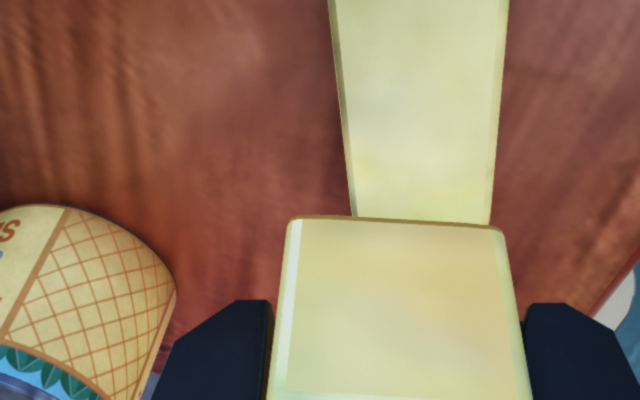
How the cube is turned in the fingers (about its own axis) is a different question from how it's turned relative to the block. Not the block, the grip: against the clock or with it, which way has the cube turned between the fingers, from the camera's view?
with

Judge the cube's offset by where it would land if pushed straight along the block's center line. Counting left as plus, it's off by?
1.6 mm

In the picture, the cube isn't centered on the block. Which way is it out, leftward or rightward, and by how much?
Leftward, 1.6 mm

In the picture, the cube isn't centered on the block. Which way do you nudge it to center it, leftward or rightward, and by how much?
Rightward, 1.6 mm

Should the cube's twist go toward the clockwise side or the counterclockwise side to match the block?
counterclockwise

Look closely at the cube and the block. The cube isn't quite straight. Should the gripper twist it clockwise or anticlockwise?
anticlockwise

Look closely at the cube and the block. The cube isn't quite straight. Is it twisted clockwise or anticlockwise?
clockwise

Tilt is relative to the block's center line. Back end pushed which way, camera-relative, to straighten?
Away from the camera.

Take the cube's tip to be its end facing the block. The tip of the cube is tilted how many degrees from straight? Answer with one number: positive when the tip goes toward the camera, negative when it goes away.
-2°

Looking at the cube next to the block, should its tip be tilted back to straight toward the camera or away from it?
Its tip should be tilted back toward the camera.

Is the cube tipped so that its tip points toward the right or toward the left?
Its tip points toward the left.
